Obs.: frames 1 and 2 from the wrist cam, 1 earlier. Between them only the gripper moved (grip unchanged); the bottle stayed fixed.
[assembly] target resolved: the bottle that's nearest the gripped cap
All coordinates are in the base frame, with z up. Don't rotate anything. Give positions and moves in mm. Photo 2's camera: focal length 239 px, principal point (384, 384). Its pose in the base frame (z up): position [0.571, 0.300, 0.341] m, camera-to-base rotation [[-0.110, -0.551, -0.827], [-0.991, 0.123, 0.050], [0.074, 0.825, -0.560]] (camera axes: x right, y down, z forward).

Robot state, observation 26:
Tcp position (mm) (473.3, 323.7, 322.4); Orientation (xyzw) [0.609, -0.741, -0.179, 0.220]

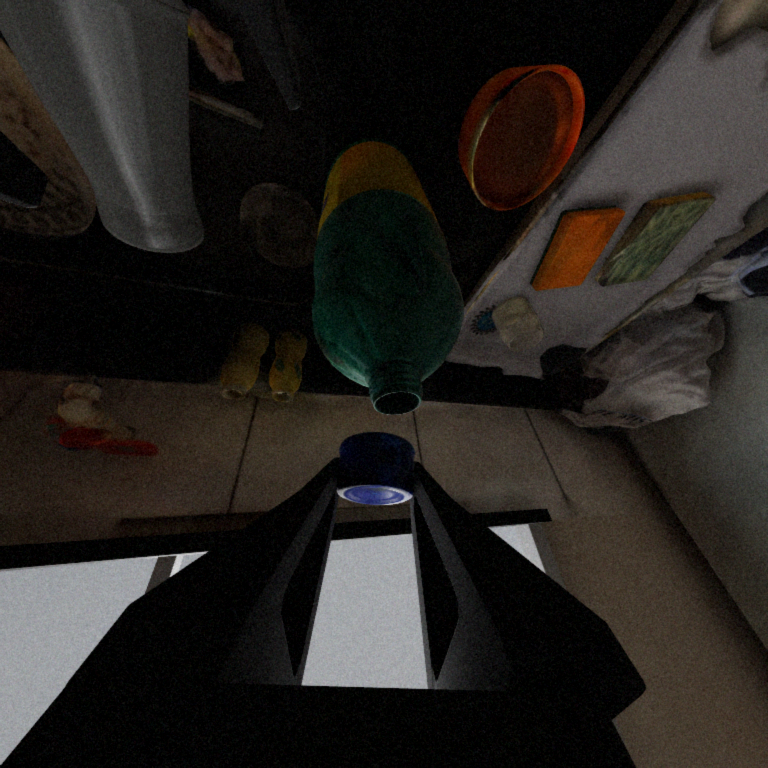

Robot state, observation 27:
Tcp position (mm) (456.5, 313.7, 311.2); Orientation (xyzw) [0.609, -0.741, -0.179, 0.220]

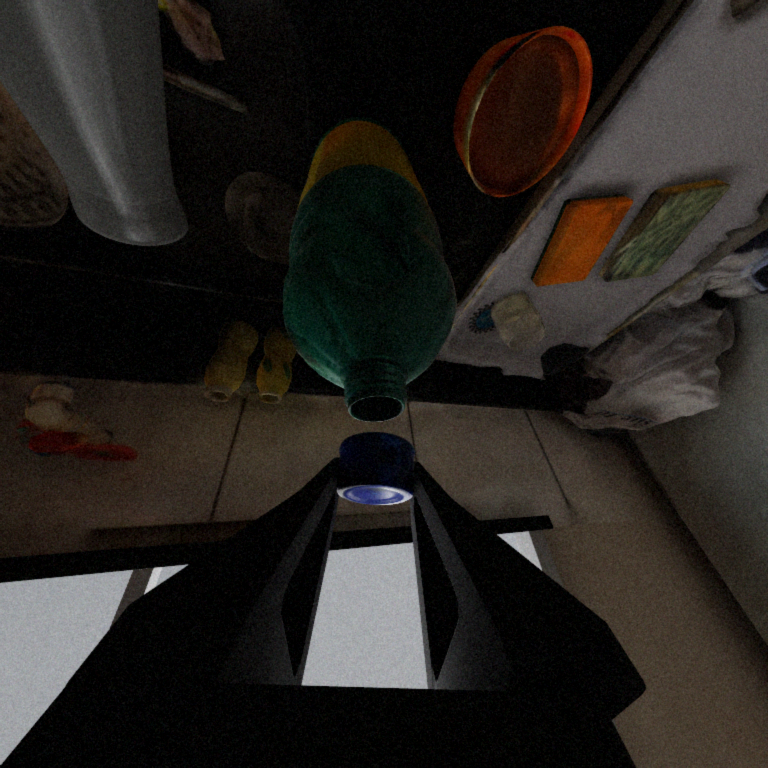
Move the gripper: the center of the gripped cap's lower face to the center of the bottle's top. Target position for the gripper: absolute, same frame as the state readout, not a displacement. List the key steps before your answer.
Now at (456.5, 313.7, 311.2)
Move by (8.5, -1.8, -16.1)
x: 456.5 + 8.5 = 465.0
y: 313.7 - 1.8 = 311.9
z: 311.2 - 16.1 = 295.1
Answer: (465.0, 311.9, 295.1)

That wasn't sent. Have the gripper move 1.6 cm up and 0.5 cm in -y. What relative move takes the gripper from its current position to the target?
(0.0, -5.0, 16.0)

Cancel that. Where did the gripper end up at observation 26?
(473.3, 323.7, 322.4)
